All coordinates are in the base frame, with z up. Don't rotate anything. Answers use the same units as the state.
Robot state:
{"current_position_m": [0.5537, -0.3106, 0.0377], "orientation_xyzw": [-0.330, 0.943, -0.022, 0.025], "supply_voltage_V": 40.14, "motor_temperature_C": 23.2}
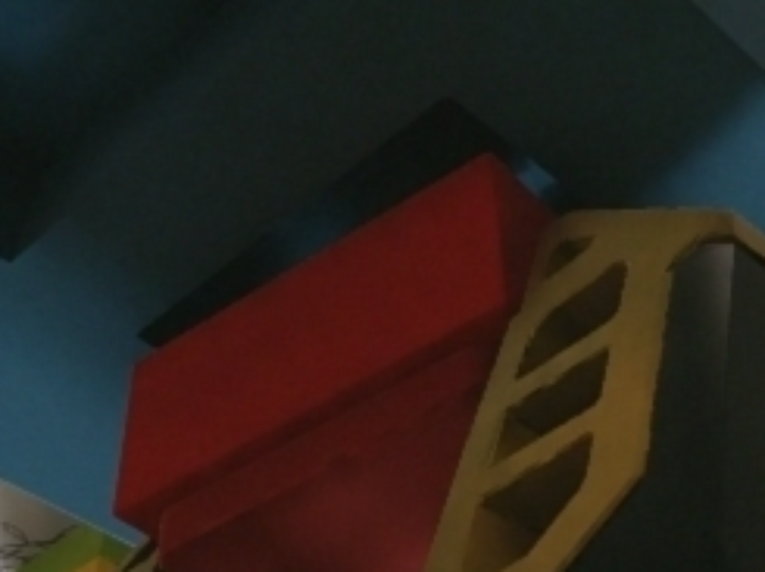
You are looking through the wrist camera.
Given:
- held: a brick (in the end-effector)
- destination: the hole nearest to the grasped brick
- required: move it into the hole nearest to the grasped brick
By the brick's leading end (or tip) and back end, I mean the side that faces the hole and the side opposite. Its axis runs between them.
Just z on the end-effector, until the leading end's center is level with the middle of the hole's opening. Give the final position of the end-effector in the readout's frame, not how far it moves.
[0.5537, -0.3106, 0.0323]

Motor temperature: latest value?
23.2 C
